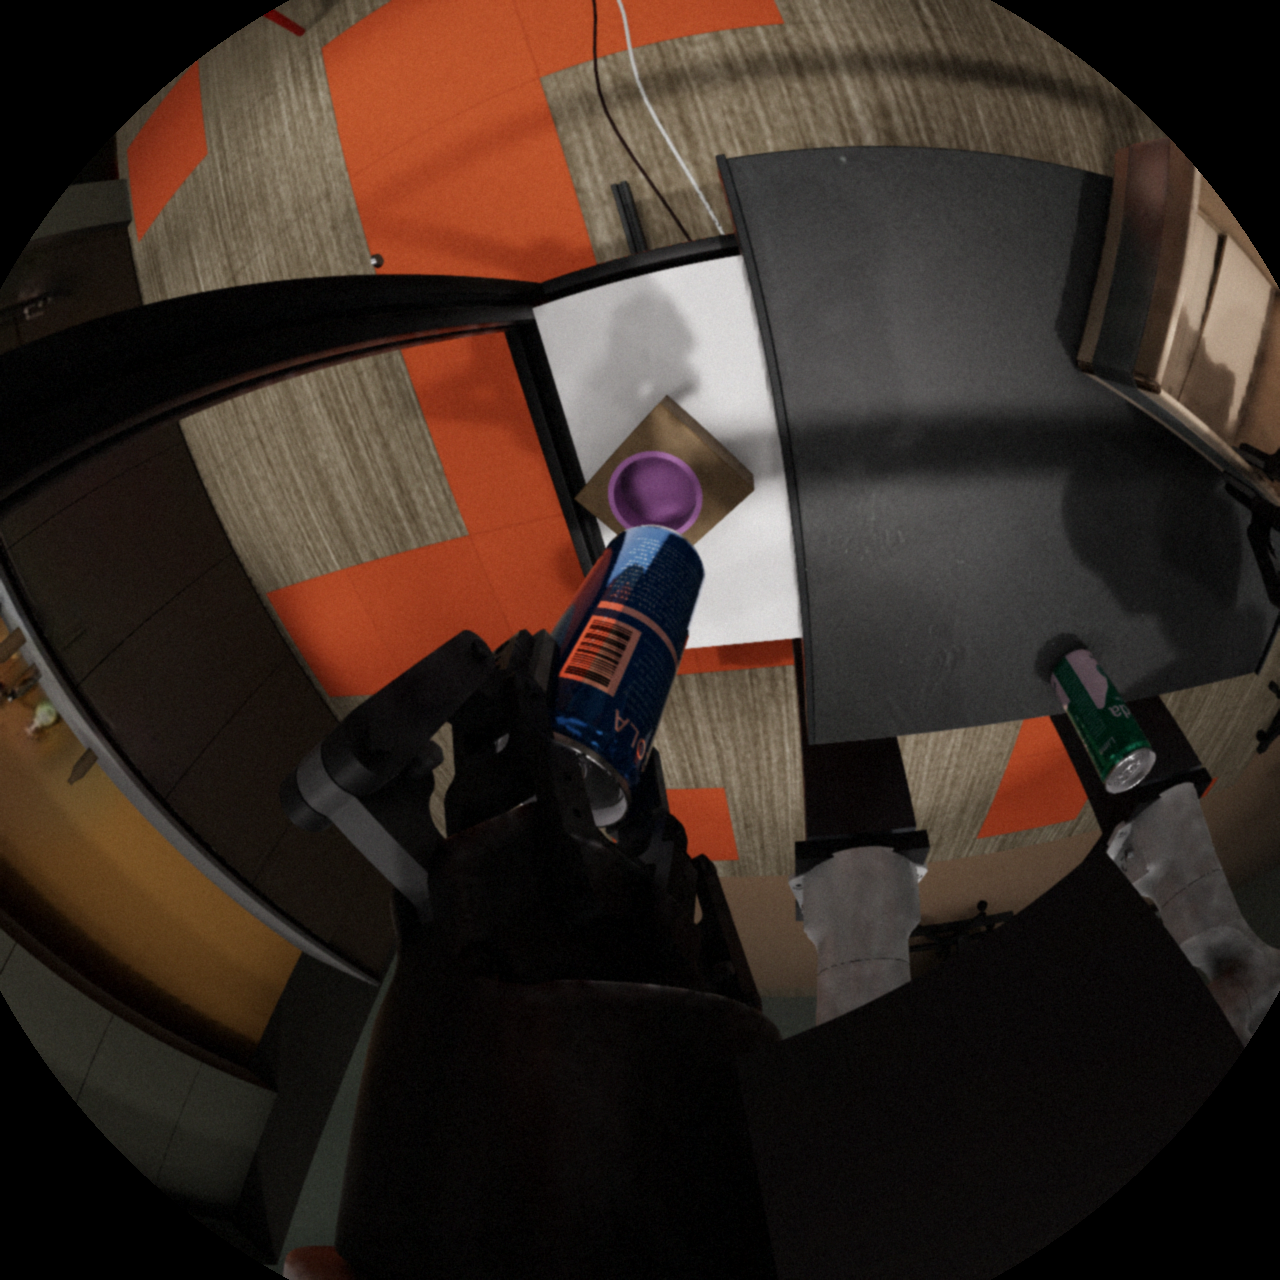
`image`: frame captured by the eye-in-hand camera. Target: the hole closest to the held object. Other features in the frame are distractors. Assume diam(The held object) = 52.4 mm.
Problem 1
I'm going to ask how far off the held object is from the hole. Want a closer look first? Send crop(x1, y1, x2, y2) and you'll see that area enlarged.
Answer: crop(410, 300, 900, 790)
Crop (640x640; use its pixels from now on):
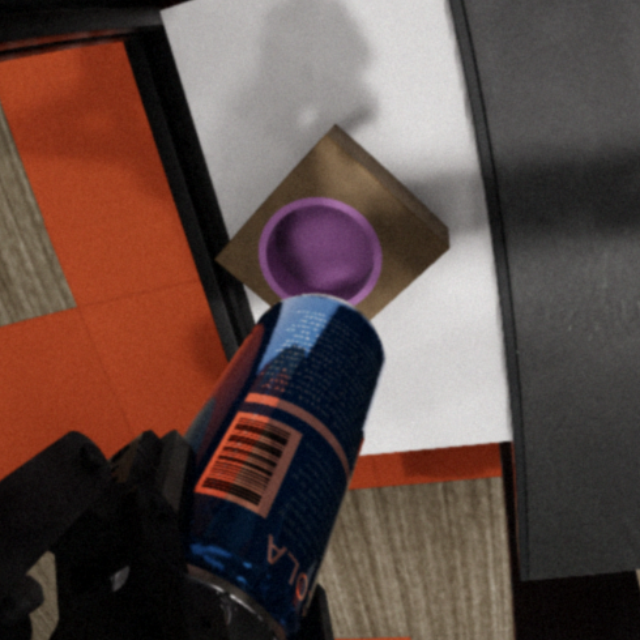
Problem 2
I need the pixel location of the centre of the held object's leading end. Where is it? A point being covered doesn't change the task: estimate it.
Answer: (322, 346)
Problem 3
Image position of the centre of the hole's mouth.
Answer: (319, 257)
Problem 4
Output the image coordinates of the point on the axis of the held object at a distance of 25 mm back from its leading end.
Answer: (305, 382)
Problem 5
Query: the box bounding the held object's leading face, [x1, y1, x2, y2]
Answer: [265, 291, 382, 396]
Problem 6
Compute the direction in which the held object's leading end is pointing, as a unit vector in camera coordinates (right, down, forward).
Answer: [0.27, -0.63, 0.73]
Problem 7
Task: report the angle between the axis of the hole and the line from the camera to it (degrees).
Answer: 22
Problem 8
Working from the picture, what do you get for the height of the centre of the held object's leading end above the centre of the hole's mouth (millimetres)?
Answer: 87
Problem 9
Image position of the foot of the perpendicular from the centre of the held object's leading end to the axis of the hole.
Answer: (284, 333)
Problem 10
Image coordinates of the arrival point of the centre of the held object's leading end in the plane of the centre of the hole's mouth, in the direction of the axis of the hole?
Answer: (348, 266)
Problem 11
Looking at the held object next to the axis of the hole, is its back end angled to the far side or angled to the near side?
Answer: Far side
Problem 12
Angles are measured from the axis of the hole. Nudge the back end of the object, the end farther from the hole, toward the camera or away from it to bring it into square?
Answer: Toward the camera
